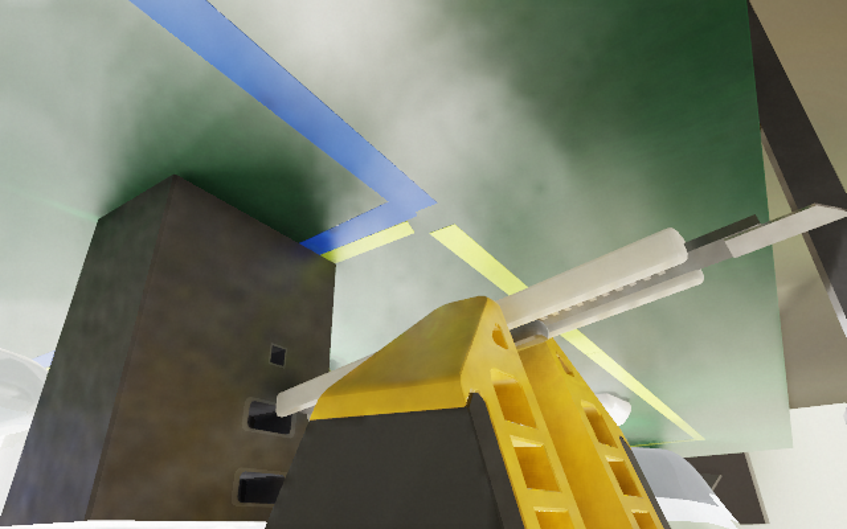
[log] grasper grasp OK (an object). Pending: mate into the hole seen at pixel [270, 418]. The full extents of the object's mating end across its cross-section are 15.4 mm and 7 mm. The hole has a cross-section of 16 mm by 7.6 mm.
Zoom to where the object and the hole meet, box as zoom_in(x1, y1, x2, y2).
zoom_in(200, 340, 350, 490)
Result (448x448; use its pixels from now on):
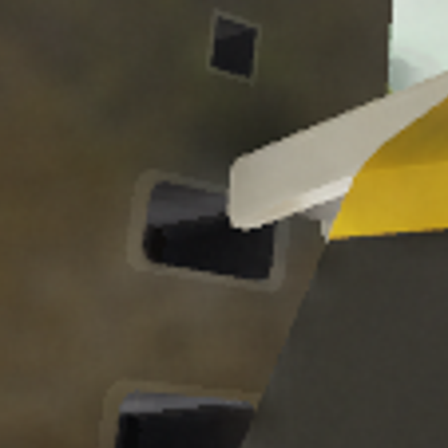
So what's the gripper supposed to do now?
Swing the object's tail end 7 degrees toward the bottom of the picture and 3 degrees to the far side, pivoting on its leading end. Move the object 1.2 mm toward the bottom of the picture and 7.8 mm to the near side. Then guide it straight in.
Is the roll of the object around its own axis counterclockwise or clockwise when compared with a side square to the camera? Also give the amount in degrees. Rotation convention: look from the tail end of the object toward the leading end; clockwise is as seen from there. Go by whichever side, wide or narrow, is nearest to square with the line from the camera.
26 degrees clockwise
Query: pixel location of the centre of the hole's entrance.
(212, 232)
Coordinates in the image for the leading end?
(285, 206)
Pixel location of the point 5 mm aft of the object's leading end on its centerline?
(317, 193)
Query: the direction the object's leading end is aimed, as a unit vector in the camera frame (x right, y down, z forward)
[-0.77, 0.39, 0.50]
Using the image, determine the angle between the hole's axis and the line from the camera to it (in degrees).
42
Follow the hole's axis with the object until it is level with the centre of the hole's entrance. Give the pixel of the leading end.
(270, 209)
